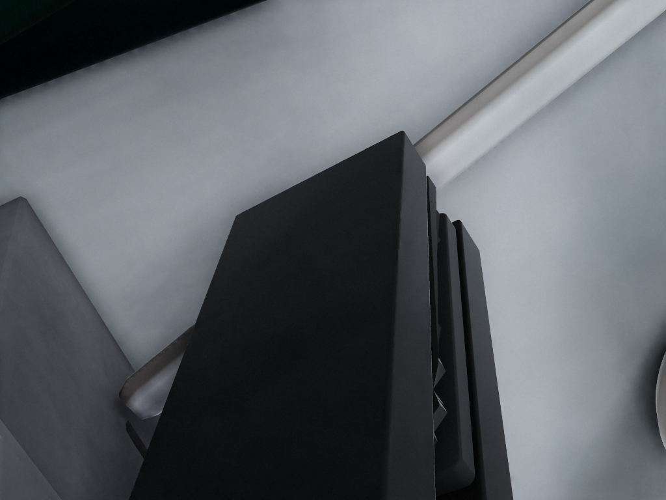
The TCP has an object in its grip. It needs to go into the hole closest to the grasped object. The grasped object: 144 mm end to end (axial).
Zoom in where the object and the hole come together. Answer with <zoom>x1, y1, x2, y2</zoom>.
<zoom>0, 260, 240, 500</zoom>
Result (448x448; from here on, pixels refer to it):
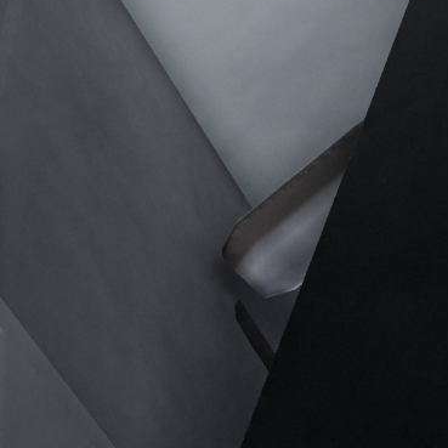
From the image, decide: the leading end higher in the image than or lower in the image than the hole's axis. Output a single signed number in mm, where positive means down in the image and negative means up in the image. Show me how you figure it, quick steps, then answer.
Leading end at [242, 270], hole at [261, 346]
Gap along the axis ≈ 2.1 mm
Pushed straight in, it lands at [218, 282]
Its miss has a component of 76.7 px up in the image
Scale that way ≈ 12.45 px/mm
Offset = 76.7 / 12.45 = 6.2 mm
Answer: -6.2
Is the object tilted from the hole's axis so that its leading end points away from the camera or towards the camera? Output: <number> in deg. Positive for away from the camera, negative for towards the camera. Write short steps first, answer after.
If it were straight, the object would be seen about 77° from end-on
It's seen about 76° from end-on
Its back end leans 77 - 76 = 1° towards the camera, so its leading end points away from the camera
Answer: 1
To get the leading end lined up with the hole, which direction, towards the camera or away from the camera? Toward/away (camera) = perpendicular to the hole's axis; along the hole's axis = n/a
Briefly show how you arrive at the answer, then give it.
Leading end at [242, 270], hole at [261, 346]
Gap along the axis ≈ 2.1 mm
Pushed straight in, it lands at [218, 282]
Its miss has a component of 12.3 px towards the camera
Scale that way ≈ 3.02 px/mm
Offset = 12.3 / 3.02 = 4.1 mm
Answer: away
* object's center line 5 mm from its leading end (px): [292, 230]
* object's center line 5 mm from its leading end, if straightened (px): [300, 241]
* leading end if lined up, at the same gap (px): [285, 334]
